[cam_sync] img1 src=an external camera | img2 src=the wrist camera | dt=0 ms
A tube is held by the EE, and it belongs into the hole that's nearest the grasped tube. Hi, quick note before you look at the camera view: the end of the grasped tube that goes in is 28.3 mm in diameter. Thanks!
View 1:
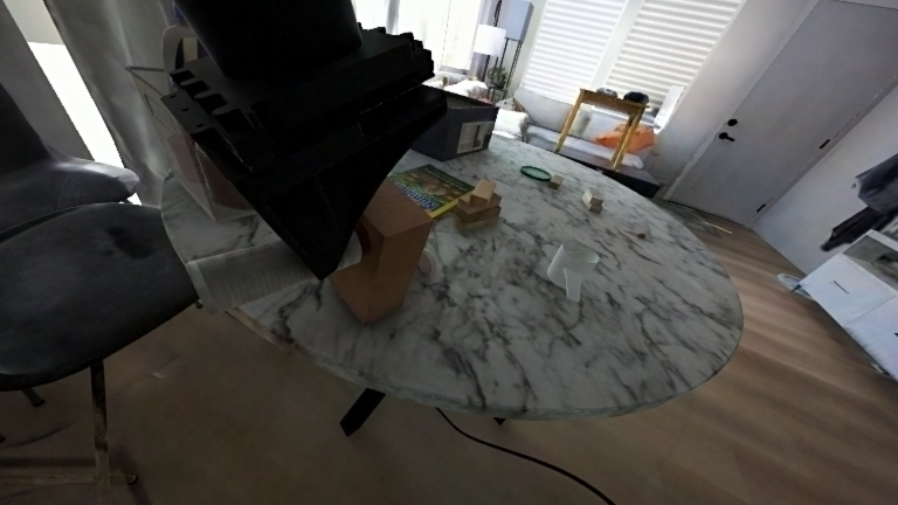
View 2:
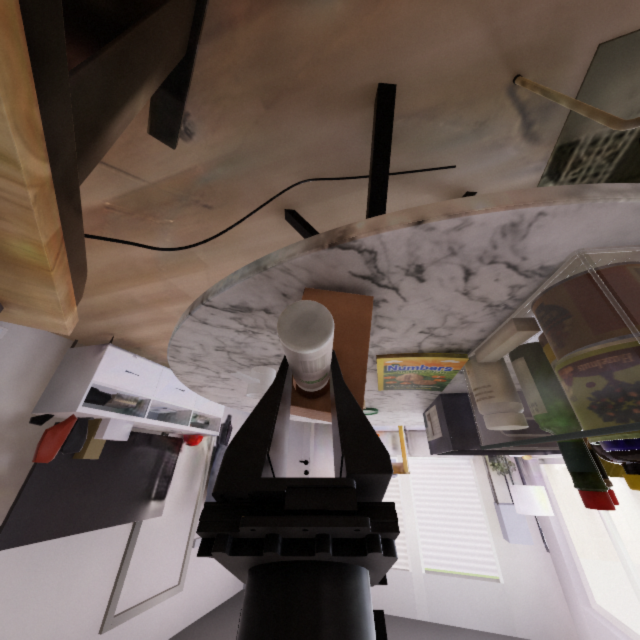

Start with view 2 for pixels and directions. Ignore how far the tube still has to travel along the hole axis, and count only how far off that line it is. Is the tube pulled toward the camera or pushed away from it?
pushed
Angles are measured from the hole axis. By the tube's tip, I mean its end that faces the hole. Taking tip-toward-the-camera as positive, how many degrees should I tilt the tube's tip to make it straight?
2 degrees
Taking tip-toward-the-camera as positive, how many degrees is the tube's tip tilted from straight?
-2 degrees
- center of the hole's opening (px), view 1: (358, 237)
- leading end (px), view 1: (350, 243)
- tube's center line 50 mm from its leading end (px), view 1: (270, 268)
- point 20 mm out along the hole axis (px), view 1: (331, 246)
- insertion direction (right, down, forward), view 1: [0.66, -0.33, 0.67]
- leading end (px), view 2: (311, 373)
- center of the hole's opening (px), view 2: (312, 379)
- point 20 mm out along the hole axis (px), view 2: (310, 370)
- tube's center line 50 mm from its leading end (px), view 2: (308, 348)
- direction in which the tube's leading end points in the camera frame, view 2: [0.01, 0.49, 0.87]
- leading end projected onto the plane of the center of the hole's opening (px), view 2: (312, 375)
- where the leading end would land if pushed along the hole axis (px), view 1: (358, 241)
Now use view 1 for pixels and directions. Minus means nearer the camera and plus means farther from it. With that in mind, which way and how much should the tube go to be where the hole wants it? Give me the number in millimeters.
-1.6 mm
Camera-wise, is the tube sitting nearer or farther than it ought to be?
farther
